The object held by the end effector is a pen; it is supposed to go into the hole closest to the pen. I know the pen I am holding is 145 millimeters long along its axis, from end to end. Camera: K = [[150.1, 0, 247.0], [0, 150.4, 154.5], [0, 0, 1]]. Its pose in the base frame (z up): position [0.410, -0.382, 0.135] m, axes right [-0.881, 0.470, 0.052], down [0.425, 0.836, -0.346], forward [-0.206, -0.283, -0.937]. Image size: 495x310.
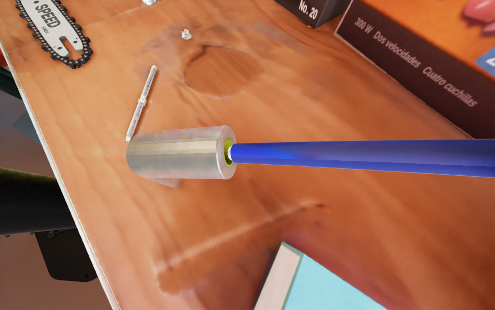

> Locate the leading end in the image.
(231, 153)
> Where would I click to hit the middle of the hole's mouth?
(229, 152)
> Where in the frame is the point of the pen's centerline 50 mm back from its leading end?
(359, 155)
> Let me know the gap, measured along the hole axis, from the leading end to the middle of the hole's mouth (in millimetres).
3 mm
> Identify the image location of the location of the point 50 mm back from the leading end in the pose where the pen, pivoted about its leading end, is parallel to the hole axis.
(349, 149)
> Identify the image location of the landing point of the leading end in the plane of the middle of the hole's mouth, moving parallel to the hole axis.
(225, 153)
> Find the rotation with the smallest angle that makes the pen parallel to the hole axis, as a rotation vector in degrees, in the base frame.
[-4, -11, 7]
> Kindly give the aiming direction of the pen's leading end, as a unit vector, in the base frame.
[0.67, -0.57, -0.49]
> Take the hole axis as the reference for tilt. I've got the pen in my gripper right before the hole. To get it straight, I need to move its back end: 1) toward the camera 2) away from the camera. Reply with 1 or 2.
2
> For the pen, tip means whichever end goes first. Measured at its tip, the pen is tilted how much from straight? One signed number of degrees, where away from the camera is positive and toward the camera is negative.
+13.6°
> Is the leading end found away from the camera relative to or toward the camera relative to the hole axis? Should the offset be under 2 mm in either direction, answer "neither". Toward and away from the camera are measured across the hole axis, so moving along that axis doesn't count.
Toward
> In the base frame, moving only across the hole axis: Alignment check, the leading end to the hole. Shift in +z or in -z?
-z
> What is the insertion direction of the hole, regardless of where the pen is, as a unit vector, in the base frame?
[0.81, -0.51, -0.30]
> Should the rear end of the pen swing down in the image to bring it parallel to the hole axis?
No
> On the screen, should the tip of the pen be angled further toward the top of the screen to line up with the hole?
No
